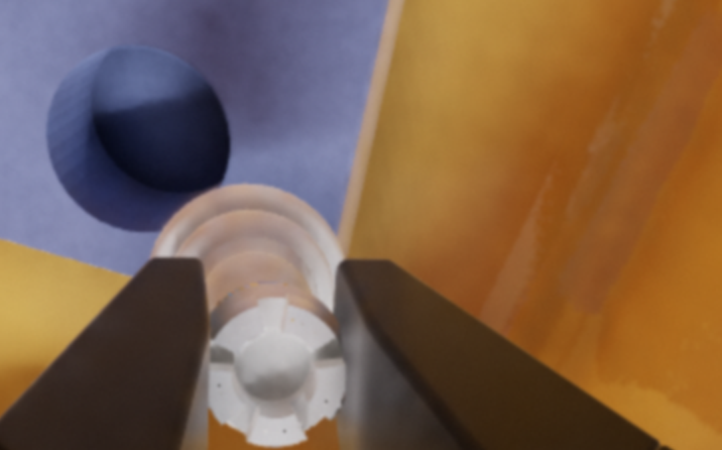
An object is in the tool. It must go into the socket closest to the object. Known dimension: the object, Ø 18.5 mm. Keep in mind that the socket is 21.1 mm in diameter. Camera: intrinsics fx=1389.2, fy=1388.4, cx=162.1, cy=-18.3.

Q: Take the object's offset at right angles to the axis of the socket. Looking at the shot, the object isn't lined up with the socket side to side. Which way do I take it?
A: Left
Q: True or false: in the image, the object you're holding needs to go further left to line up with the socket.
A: True
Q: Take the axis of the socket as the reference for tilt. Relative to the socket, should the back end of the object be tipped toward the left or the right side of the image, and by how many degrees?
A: Toward the left side, 16 degrees
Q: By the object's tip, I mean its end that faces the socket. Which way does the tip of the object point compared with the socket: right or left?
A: Left
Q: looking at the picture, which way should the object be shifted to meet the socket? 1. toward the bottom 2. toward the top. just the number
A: 2
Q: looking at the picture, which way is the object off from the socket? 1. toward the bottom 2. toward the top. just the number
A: 1
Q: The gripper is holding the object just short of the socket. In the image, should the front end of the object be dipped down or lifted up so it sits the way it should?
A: up
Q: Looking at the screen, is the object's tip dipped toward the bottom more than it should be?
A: Yes
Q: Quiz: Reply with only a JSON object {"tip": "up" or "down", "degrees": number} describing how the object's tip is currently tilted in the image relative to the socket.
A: {"tip": "down", "degrees": 6}
